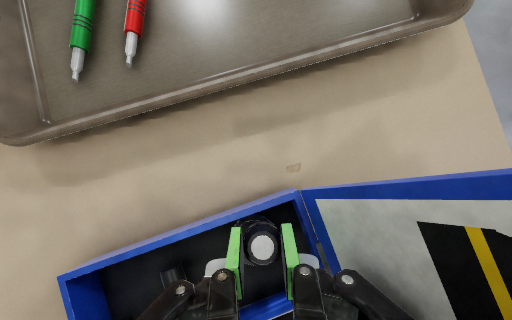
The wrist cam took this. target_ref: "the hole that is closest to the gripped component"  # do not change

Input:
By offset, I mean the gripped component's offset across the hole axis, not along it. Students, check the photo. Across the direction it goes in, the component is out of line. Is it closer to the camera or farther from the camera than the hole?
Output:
Closer
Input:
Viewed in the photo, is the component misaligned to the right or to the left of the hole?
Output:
Right
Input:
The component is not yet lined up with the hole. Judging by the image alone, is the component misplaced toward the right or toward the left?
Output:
Toward the right
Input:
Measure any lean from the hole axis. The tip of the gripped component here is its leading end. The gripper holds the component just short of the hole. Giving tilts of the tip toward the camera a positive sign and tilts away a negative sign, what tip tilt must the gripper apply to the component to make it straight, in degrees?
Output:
+6°
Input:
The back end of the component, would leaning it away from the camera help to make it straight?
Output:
Yes
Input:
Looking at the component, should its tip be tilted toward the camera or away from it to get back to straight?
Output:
toward
